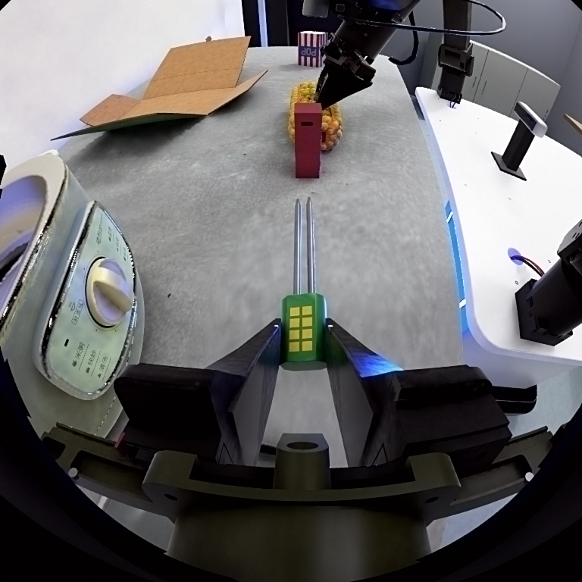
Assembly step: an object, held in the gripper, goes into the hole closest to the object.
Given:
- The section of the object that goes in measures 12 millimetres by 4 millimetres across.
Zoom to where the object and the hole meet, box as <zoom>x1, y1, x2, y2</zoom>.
<zoom>220, 90, 380, 250</zoom>
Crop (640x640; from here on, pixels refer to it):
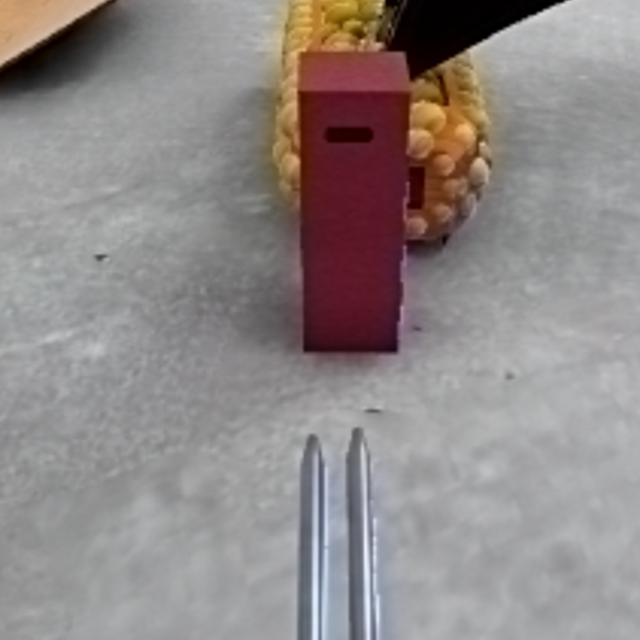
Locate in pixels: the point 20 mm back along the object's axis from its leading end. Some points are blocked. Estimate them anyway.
x=336, y=510
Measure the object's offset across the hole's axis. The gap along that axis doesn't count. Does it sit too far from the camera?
Yes.
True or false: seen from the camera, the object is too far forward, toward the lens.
False
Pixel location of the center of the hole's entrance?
x=348, y=134
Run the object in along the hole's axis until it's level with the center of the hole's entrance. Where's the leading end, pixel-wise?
x=328, y=141
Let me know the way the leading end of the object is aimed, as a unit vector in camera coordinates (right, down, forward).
[0.02, -0.85, 0.52]
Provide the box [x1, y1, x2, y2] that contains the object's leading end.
[305, 424, 364, 442]
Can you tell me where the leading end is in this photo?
x=335, y=433
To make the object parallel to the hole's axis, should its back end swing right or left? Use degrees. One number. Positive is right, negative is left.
0
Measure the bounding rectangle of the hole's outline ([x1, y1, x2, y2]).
[323, 126, 373, 142]
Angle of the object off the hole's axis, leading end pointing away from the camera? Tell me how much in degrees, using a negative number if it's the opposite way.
1
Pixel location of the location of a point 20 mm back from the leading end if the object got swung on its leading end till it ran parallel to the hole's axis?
x=336, y=513
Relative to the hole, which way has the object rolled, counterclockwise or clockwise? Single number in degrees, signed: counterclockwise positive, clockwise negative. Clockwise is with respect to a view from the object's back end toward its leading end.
12
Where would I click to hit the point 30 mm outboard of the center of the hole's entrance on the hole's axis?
x=351, y=188
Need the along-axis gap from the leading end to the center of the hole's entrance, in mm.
118
